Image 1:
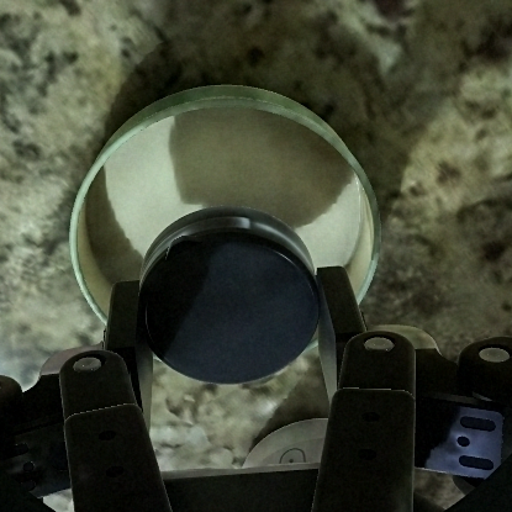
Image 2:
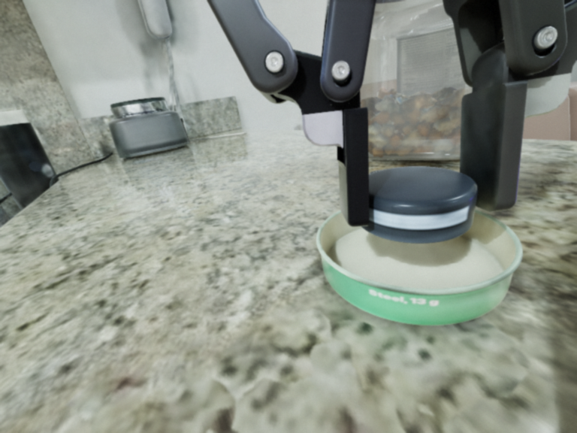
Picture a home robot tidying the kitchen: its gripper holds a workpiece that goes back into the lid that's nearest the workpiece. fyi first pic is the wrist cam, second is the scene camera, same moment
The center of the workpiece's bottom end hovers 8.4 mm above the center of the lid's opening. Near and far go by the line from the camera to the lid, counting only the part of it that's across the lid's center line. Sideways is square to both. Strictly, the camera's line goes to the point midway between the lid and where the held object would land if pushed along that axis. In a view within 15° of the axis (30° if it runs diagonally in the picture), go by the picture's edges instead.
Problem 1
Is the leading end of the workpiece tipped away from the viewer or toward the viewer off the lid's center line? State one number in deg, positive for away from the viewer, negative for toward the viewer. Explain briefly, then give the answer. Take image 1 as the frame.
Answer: If it were straight, the workpiece would be seen about 31° from end-on
It's seen about 32° from end-on
Its tail end leans 32 - 31 = 1° away from the viewer, so its leading end points toward the viewer
Answer: -1
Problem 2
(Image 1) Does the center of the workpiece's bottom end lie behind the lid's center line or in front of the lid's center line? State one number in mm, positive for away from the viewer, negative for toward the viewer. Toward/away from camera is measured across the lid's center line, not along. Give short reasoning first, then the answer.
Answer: Image 1: leading end at (226, 282), lid at (224, 250)
Image 2: leading end at (409, 216), lid at (405, 230)
Let g be the gap along the axis, d the offset away from image 1's camera, and s the offset to the right in image 1
s ≈ 0.3 mm
In image 1 it looks 7.4 mm out along the axis: 0.49 g + 0.87 d = 7.4
In image 2 it looks 5.7 mm out along the axis: 0.88 g - 0.46 d + 0.14 s = 5.7
Solving: g = 8.4 mm, d = 3.8 mm
Answer: +3.8
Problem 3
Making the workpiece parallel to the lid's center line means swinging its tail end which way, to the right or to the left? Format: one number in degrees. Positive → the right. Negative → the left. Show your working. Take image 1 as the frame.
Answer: Leading end at (226, 282)
10 mm back along its center line: (228, 306)
If it were straight, that would be at (228, 305)
The difference has a component of 0.2 px to the right
At about 4.52 px/mm, that's 0.2 / 4.52 = 0.0 mm
Its tail end leans asin(0.0 / 10) = 0° that way
Answer: 0
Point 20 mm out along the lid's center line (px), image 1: (226, 294)
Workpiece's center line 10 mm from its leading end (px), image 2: (411, 192)
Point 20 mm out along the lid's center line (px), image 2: (406, 184)
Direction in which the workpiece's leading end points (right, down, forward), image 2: [0.15, 0.89, 0.43]
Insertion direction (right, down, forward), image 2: [0.15, 0.90, 0.41]
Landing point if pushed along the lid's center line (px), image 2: (408, 235)
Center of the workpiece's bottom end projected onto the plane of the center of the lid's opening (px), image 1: (226, 263)
